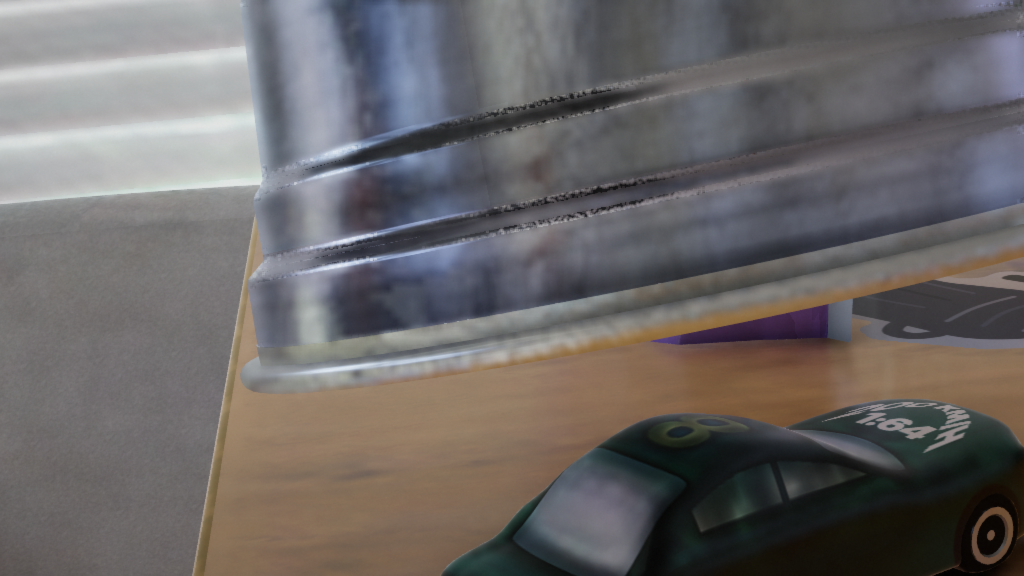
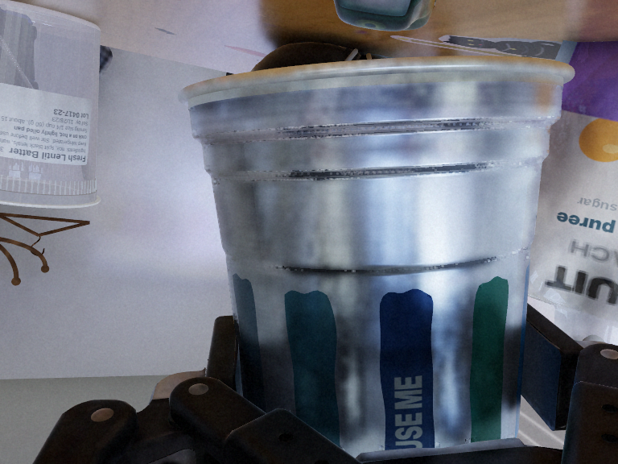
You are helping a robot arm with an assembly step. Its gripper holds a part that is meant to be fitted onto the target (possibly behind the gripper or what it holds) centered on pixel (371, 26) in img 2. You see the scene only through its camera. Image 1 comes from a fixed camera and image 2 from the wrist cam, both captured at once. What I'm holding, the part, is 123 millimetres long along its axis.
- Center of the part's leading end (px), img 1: (691, 294)
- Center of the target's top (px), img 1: (695, 429)
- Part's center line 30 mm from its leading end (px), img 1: (634, 16)
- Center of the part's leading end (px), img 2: (368, 85)
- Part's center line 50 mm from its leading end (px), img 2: (373, 275)
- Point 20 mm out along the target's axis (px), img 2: (355, 107)
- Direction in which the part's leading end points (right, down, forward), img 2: [-0.05, -0.99, -0.15]
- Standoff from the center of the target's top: 14 mm
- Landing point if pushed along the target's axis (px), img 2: (379, 29)
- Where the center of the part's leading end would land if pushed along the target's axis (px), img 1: (699, 419)

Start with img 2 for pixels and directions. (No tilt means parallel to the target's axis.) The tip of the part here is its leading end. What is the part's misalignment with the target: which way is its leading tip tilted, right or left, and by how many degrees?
Left, 13 degrees

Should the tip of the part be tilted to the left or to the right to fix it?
The tip should be tilted to the right.

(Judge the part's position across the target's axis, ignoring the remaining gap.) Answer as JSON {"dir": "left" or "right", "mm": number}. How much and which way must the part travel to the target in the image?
{"dir": "left", "mm": 2}

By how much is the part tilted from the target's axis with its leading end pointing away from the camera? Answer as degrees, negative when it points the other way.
0

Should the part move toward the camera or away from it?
toward

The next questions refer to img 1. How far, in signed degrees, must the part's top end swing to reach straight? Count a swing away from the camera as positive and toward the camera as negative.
-11°

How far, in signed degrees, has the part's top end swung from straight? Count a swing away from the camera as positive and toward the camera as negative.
+11°
